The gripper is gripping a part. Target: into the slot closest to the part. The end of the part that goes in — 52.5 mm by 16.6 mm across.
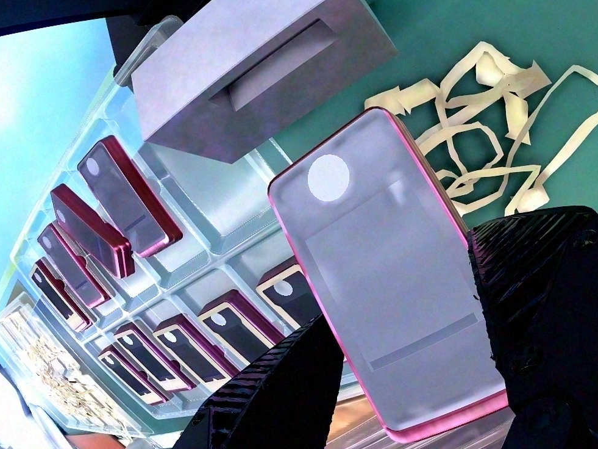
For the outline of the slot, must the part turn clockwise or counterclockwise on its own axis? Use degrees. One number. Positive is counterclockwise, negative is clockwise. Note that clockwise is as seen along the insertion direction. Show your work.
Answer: Across its leading end, its midline runs from (278, 184) to (383, 107)
Matched to the slot, that would run from (276, 184) to (384, 108)
So it's rolled about 2° counterclockwise
Answer: -2
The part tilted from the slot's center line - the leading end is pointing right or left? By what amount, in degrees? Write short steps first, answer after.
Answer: Leading end at (328, 148)
50 mm back along its center line: (397, 275)
If it were straight, that would be at (388, 280)
The difference has a component of 10.3 px right
At about 3.13 px/mm, that's 10.3 / 3.13 = 3.3 mm
Its rear end leans asin(3.3 / 50) = 4° that way, so its leading end points left
Answer: 4° left
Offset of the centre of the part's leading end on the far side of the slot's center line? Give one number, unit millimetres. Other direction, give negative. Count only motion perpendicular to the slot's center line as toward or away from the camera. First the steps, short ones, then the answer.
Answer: Leading end at (328, 148), slot at (272, 68)
Gap along the axis ≈ 35.8 mm
Pushed straight in, it lands at (292, 70)
Its miss has a component of 10.3 px away from the camera
Scale that way ≈ 1.48 px/mm
Offset = 10.3 / 1.48 = 7.0 mm
Answer: 7.0
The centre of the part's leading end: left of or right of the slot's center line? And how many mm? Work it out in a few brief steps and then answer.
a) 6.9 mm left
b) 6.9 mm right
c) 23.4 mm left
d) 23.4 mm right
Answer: Leading end at (328, 148), slot at (272, 68)
Gap along the axis ≈ 35.8 mm
Pushed straight in, it lands at (292, 70)
Its miss has a component of 17.9 px right
Scale that way ≈ 2.61 px/mm
Offset = 17.9 / 2.61 = 6.9 mm
Answer: b
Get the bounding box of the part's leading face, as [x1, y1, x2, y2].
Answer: [265, 101, 391, 186]
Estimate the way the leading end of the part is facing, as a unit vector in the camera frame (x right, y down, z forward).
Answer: [-0.44, -0.82, 0.37]
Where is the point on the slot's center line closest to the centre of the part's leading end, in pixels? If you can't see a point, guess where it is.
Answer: (306, 148)
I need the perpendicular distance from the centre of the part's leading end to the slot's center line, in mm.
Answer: 9.8
